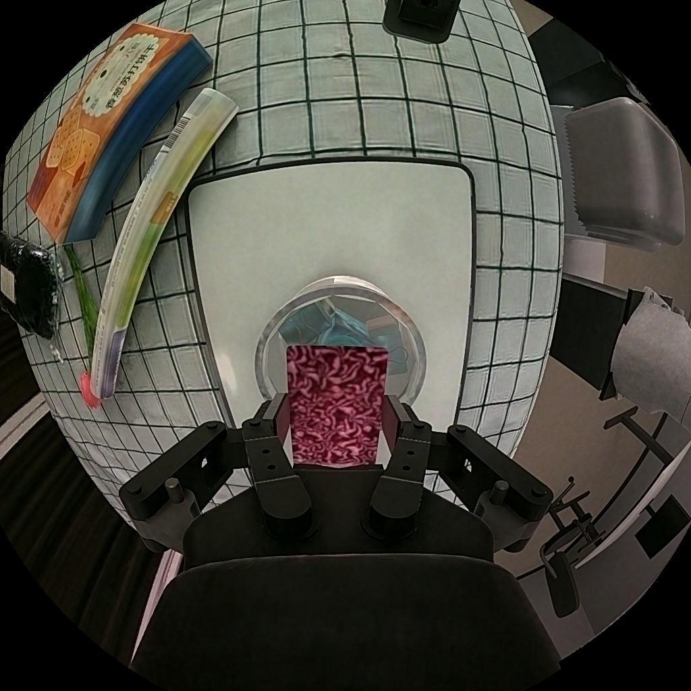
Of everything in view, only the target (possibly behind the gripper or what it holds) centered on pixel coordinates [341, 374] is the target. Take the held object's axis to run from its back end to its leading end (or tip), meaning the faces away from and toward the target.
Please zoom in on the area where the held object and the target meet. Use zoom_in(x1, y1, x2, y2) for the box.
zoom_in(200, 170, 560, 530)
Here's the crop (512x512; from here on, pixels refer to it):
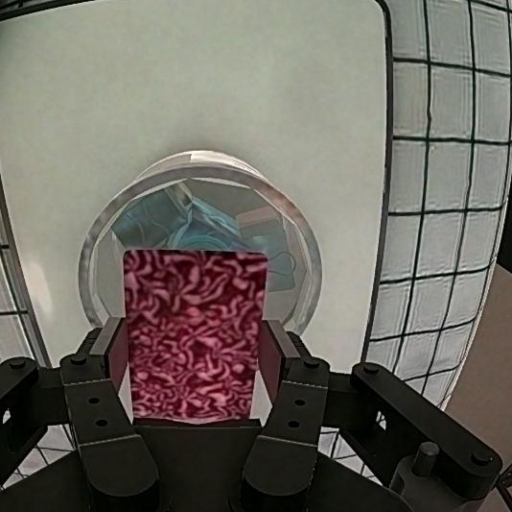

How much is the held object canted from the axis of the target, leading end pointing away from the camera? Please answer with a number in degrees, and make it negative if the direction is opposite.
+4.7

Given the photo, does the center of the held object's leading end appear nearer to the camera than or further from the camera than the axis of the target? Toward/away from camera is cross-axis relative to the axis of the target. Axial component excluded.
Further

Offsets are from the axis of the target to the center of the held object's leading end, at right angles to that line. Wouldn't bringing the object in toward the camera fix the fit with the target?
Yes

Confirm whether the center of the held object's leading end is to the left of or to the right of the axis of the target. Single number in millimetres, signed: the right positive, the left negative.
-5
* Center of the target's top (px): (201, 291)
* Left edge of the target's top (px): (78, 294)
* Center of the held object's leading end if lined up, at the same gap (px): (201, 296)
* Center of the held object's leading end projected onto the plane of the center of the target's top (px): (191, 340)
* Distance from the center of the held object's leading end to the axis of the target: 25 mm
